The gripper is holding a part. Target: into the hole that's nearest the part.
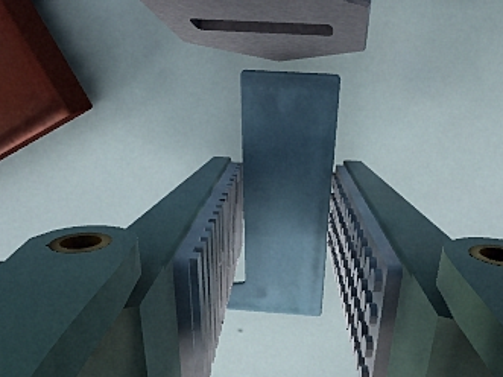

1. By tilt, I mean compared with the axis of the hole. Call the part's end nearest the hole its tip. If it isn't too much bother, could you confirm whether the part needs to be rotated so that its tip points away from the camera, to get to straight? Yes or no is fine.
Yes
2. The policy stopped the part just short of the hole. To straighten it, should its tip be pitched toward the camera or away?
Its tip should be pitched away from the camera.
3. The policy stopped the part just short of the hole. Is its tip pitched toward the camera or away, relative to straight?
Its tip is pitched toward the camera.
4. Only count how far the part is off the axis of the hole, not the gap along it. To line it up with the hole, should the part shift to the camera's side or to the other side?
the camera's side
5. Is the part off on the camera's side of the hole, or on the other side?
the other side
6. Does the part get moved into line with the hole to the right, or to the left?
left
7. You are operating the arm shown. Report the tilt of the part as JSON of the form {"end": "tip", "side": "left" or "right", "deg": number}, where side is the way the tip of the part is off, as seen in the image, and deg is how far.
{"end": "tip", "side": "left", "deg": 2}
